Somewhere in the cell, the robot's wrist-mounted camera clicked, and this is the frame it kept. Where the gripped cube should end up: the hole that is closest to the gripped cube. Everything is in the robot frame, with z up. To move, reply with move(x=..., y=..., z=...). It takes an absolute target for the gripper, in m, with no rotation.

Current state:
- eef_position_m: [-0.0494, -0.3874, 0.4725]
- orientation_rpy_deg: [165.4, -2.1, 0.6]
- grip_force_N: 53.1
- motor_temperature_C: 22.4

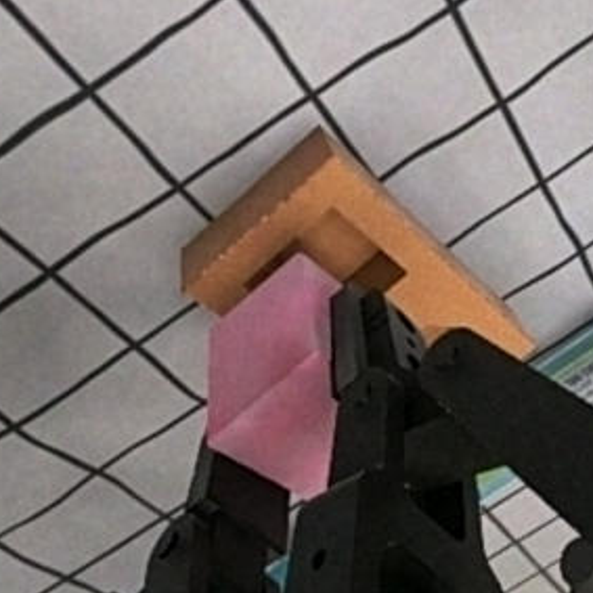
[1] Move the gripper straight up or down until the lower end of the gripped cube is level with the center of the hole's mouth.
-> move(x=-0.0494, y=-0.3874, z=0.4554)
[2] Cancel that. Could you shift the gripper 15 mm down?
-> move(x=-0.0494, y=-0.3874, z=0.4575)
